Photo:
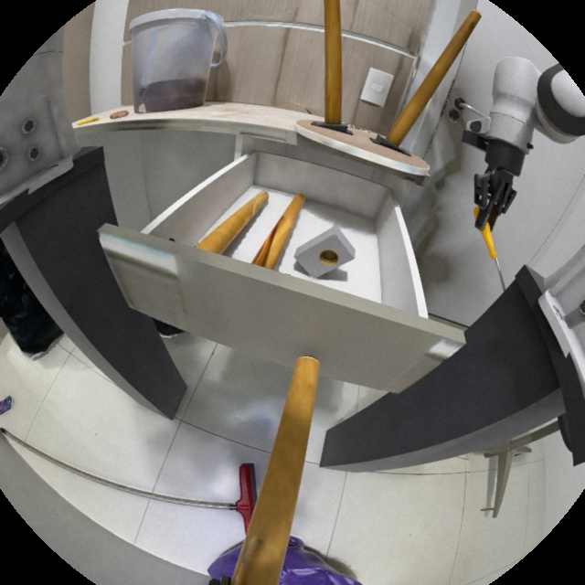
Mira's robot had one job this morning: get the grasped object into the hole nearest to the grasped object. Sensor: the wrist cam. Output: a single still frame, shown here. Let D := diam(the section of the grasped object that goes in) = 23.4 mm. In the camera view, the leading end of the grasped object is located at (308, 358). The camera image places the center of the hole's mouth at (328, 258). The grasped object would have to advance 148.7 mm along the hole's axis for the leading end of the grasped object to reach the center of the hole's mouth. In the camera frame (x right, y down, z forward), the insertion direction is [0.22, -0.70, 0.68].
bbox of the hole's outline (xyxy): [319, 250, 338, 265]
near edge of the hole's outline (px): (330, 250)
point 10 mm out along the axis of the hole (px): (328, 262)
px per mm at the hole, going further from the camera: 0.6
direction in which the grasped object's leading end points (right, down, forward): [0.19, -0.63, 0.75]
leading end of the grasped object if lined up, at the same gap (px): (310, 352)
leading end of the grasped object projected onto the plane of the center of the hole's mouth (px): (327, 265)
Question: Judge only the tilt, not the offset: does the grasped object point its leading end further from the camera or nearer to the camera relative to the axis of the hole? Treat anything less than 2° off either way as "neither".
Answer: further
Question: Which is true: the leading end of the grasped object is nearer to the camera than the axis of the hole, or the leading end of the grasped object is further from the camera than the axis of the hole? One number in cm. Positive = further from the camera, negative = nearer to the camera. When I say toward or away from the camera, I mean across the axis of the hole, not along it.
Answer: 1.27
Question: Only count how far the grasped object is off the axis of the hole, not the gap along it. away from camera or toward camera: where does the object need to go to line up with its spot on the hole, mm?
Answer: toward camera, 12.7 mm
